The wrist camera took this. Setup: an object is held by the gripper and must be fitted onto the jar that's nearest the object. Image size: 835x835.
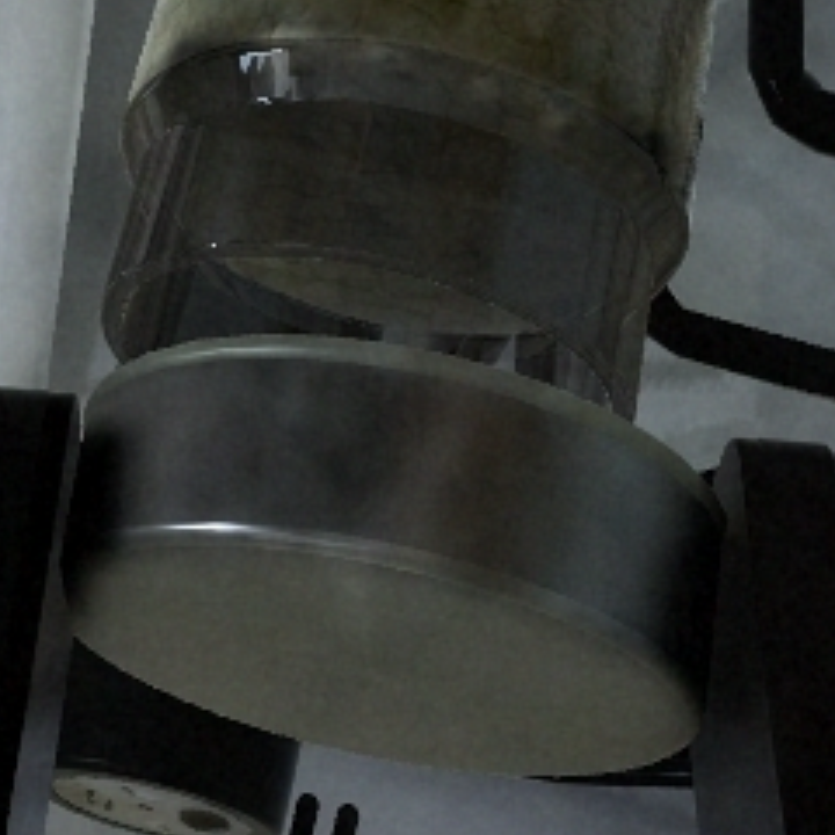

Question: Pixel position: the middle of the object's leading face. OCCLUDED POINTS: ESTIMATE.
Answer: x=399, y=481
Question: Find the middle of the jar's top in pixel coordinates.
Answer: x=360, y=380
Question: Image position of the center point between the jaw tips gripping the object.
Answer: x=388, y=453
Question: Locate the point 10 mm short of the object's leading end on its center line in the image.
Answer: x=374, y=617
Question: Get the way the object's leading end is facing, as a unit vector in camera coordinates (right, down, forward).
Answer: [0.21, -0.82, 0.53]
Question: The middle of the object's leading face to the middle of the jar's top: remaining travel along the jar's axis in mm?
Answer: 6 mm
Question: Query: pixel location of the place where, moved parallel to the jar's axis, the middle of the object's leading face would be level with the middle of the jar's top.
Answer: x=412, y=408
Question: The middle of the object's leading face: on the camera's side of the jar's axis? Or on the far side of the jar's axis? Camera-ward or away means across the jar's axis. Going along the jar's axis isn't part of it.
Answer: Far side
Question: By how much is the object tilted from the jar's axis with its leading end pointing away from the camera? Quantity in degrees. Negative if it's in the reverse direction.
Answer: +1
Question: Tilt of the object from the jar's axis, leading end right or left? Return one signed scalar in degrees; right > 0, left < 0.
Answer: 0
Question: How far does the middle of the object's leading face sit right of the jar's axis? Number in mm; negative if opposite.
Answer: +4
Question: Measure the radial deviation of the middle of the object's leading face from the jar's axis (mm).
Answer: 5 mm
